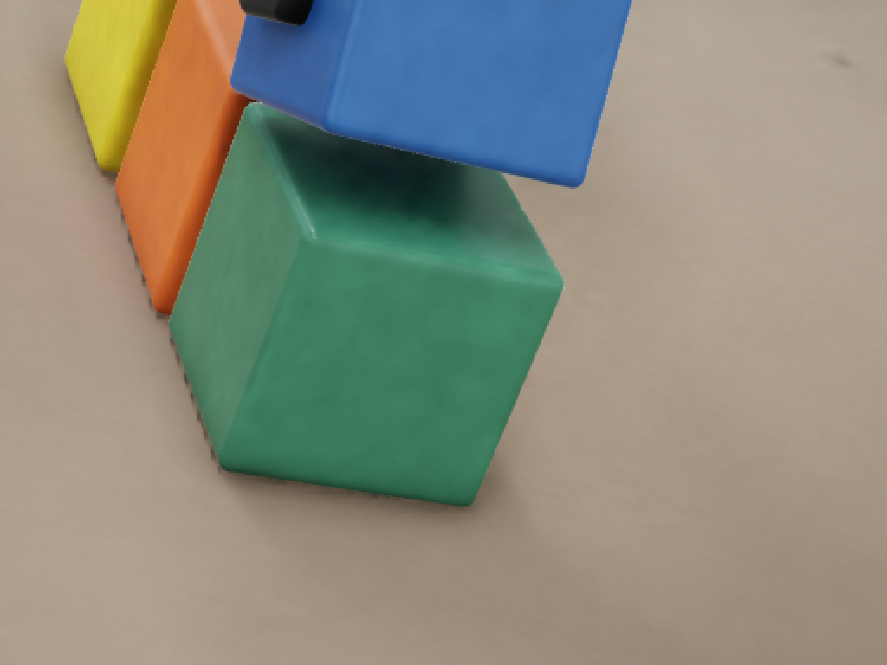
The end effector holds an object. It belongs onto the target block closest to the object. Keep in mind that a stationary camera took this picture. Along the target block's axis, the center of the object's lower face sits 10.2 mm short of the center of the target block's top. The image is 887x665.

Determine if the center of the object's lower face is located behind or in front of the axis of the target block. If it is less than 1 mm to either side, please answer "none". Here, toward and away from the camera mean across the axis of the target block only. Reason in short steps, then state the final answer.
Lower end at [401, 139], target block at [405, 187]
Gap along the axis ≈ 10.2 mm
Pushed straight on, it lands at [381, 189]
Its miss has a component of 10.9 px toward the viewer
Scale that way ≈ 2.26 px/mm
Offset = 10.9 / 2.26 = 4.8 mm
Final answer: in front
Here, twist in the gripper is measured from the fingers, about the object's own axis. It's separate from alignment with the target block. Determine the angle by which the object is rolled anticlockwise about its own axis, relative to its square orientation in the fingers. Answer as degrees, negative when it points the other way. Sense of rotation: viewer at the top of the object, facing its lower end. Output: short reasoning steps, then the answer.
Across its lower end, its midline runs from [272, 110] to [524, 168]
Square in the fingers, that would run from [273, 110] to [523, 167]
So it's rolled about 1° clockwise
Final answer: -1
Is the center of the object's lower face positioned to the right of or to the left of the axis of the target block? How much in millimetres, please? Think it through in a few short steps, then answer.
Lower end at [401, 139], target block at [405, 187]
Gap along the axis ≈ 10.2 mm
Pushed straight on, it lands at [381, 189]
Its miss has a component of 21.1 px to the left
Scale that way ≈ 5.66 px/mm
Offset = 21.1 / 5.66 = 3.7 mm
Final answer: 3.7 mm left
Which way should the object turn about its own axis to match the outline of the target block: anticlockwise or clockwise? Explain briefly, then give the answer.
Across its lower end, its midline runs from [272, 110] to [524, 168]
Matched to the target block, that would run from [271, 109] to [526, 168]
So it's rolled about 2° anticlockwise
Final answer: clockwise
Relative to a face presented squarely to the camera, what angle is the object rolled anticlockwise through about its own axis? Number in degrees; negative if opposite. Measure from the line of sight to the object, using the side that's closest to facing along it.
24
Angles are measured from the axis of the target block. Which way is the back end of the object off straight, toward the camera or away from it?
Away from the camera, by 19°.
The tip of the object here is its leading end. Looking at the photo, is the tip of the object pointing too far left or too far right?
It's pointing too far right.
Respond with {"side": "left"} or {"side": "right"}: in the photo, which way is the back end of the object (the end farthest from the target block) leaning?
{"side": "left"}
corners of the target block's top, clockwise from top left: [246, 96], [491, 145], [570, 281], [309, 233]
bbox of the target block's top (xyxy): [246, 96, 570, 281]
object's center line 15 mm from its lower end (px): [422, 56]
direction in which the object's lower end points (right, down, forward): [-0.25, 0.96, 0.12]
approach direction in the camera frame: [-0.34, 0.84, 0.43]
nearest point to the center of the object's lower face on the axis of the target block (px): [424, 137]
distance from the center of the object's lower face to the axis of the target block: 6.1 mm
